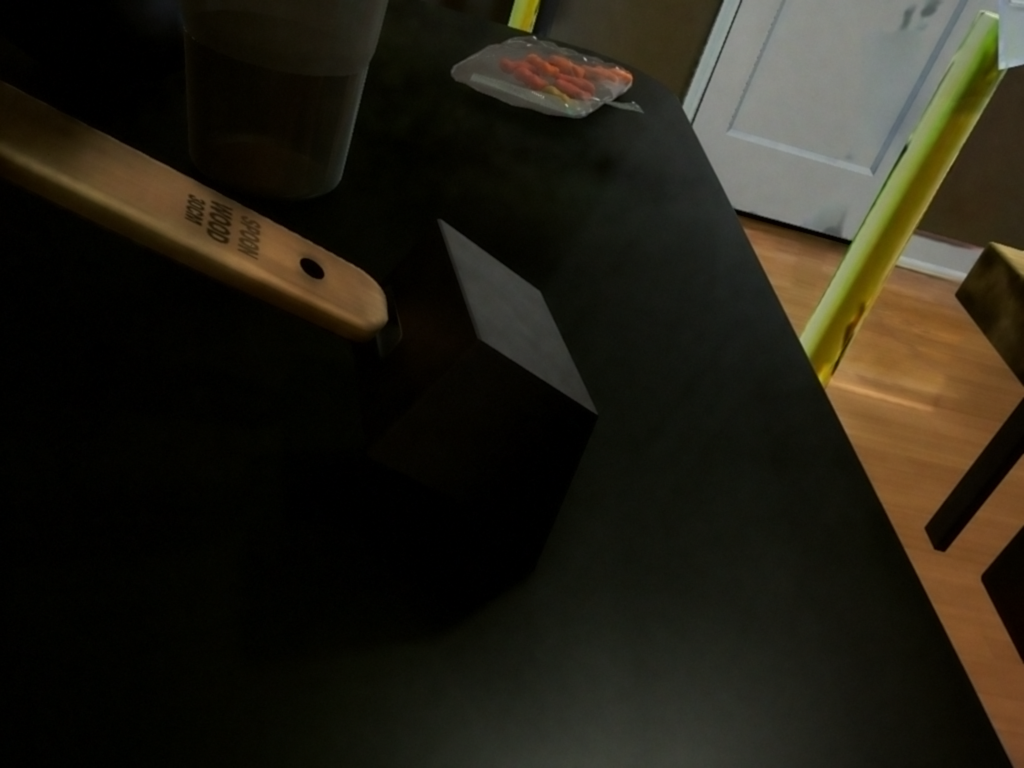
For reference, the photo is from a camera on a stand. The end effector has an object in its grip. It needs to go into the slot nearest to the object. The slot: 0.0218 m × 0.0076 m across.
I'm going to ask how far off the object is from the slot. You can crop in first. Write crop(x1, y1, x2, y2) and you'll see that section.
crop(50, 0, 560, 510)
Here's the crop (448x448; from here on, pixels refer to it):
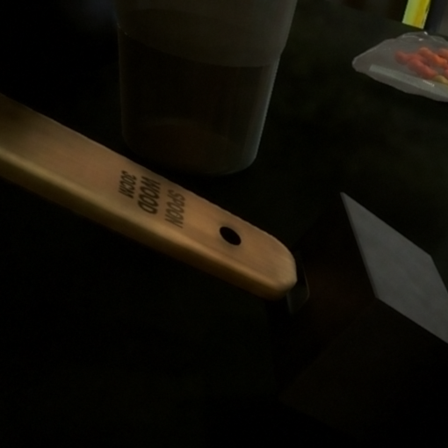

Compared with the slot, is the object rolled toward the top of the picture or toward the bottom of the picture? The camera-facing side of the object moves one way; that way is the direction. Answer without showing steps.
down

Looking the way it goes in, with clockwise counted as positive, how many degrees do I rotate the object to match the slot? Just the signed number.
-8

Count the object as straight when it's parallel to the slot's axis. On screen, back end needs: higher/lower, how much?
Higher, 4°

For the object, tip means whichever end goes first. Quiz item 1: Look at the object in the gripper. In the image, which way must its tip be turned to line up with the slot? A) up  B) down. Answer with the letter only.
B

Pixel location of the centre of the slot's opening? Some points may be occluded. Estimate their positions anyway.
[294, 282]

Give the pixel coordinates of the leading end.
[291, 279]

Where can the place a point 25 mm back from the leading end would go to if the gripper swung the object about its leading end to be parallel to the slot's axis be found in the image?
[210, 230]

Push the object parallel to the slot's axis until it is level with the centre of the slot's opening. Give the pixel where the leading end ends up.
[294, 281]
